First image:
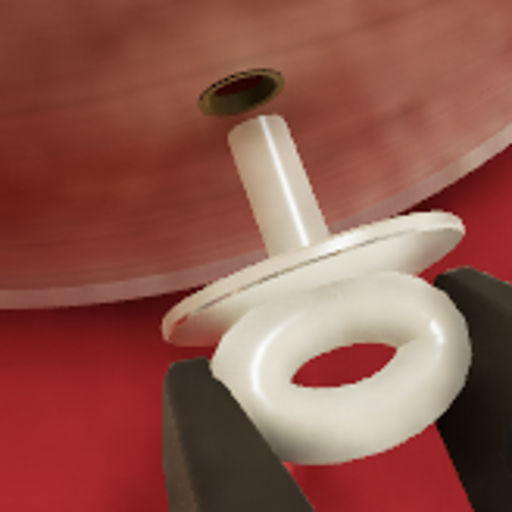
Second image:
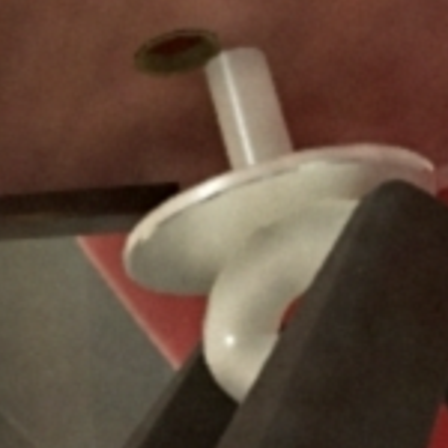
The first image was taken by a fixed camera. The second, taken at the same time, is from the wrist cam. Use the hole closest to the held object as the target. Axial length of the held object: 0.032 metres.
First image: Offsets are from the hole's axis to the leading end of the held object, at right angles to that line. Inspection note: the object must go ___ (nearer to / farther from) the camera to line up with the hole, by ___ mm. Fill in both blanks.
Nearer to, 4.9 mm
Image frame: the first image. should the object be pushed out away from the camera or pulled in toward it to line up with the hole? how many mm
pulled in toward the camera, 4.9 mm
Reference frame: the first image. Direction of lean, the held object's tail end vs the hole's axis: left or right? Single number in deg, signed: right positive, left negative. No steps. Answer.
1
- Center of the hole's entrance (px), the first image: (242, 95)
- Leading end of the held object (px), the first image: (255, 129)
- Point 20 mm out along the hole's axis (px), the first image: (318, 306)
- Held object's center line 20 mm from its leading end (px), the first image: (332, 329)
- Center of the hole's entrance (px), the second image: (178, 55)
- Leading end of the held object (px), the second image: (234, 63)
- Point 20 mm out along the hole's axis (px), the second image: (232, 264)
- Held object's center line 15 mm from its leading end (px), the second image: (279, 215)
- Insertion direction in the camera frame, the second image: [-0.25, -0.89, 0.39]
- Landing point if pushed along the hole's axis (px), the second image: (230, 49)
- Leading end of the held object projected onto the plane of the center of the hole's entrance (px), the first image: (250, 115)
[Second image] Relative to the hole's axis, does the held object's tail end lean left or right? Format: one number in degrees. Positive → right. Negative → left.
0
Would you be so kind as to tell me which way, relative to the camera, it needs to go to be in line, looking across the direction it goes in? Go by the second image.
Toward the camera
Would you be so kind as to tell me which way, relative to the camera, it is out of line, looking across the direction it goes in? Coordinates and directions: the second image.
Away from the camera
